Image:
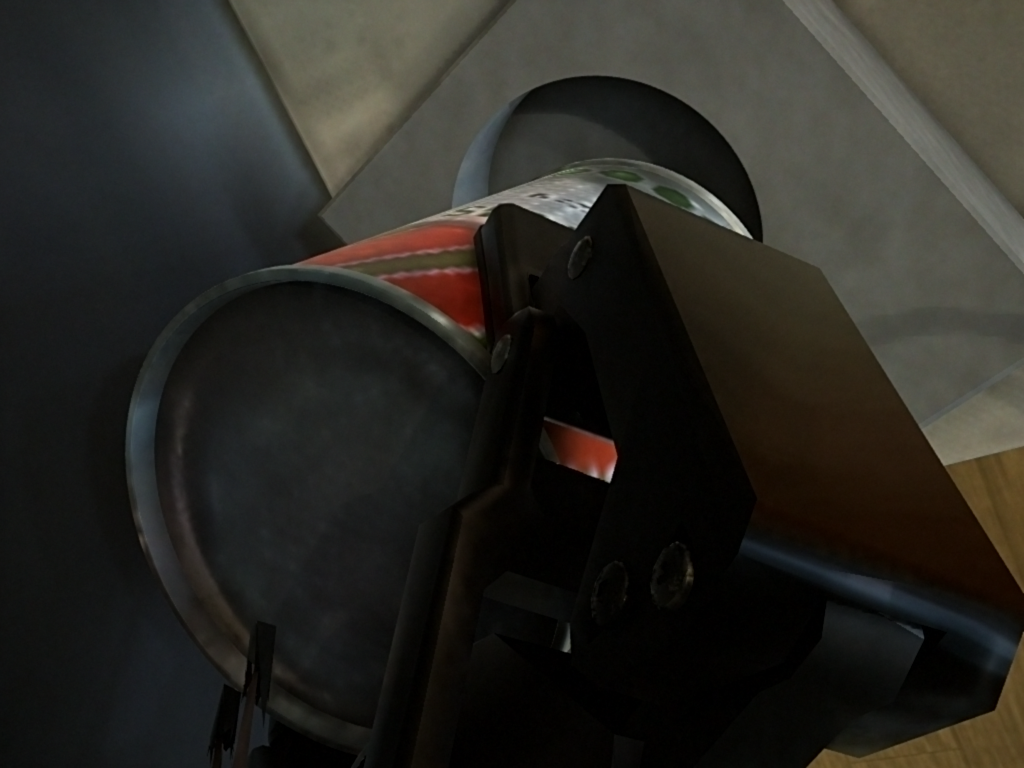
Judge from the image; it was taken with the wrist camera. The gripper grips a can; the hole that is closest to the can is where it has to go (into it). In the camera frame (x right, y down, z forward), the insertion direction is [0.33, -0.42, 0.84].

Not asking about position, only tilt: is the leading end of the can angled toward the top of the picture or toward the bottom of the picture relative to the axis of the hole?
Down
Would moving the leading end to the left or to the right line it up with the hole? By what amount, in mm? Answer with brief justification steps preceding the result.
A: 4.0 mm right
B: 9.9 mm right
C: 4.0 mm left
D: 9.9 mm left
Leading end at (615, 327), hole at (600, 238)
Gap along the axis ≈ 21.2 mm
Pushed straight in, it lands at (639, 293)
Its miss has a component of 40.8 px to the right
Scale that way ≈ 4.12 px/mm
Offset = 40.8 / 4.12 = 9.9 mm
Answer: D
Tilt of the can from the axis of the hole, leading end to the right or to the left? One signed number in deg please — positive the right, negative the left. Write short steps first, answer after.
Leading end at (615, 327)
50 mm back along its center line: (520, 394)
If it were straight, that would be at (546, 428)
The difference has a component of 27.7 px to the left
At about 5.14 px/mm, that's 27.7 / 5.14 = 5.4 mm
Its tail end leans asin(5.4 / 50) = 6° that way, so its leading end points to the right
Answer: 6
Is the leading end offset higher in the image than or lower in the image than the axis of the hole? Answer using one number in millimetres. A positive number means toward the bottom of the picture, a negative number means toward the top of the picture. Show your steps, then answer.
Leading end at (615, 327), hole at (600, 238)
Gap along the axis ≈ 21.2 mm
Pushed straight in, it lands at (639, 293)
Its miss has a component of 50.2 px toward the bottom of the picture
Scale that way ≈ 3.97 px/mm
Offset = 50.2 / 3.97 = 12.6 mm
Answer: 12.6
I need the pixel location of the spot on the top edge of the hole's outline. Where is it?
(606, 75)
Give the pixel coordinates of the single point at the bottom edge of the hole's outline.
(595, 382)
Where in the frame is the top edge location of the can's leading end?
(630, 159)
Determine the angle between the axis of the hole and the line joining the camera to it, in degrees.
24
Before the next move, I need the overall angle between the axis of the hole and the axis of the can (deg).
9
